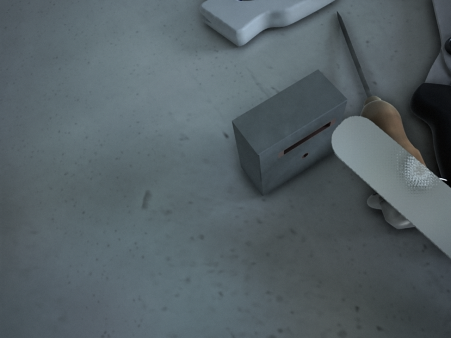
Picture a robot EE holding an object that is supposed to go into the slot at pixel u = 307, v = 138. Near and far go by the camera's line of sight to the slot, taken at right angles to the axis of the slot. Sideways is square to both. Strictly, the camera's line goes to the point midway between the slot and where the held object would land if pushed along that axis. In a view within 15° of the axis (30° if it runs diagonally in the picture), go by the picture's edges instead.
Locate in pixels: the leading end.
(338, 125)
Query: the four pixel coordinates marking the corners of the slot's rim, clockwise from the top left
(283, 150), (331, 121), (330, 126), (283, 154)
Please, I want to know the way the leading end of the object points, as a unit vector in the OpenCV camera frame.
[-0.73, -0.67, 0.13]
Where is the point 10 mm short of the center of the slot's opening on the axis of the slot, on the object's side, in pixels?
(318, 150)
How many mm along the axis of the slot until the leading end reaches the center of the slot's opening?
7.8 mm
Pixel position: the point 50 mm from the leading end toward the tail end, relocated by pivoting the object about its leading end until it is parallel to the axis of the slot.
(404, 196)
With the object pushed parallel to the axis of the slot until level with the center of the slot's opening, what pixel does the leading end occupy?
(329, 115)
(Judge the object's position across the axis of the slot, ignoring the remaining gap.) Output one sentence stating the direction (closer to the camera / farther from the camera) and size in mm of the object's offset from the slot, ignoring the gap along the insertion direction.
The object is 4.6 mm closer to the camera.
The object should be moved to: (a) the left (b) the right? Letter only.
a
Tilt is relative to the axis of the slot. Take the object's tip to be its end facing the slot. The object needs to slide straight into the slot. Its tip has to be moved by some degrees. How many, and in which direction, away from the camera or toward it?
20 degrees, away from the camera.
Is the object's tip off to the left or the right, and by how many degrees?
The left, 7°
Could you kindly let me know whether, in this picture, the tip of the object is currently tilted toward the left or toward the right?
The tip is tilted toward the left.
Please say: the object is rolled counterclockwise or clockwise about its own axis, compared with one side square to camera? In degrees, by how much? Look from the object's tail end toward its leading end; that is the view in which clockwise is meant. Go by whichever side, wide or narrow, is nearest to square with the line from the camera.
Clockwise, 26°
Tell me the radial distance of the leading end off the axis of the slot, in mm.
17.6 mm
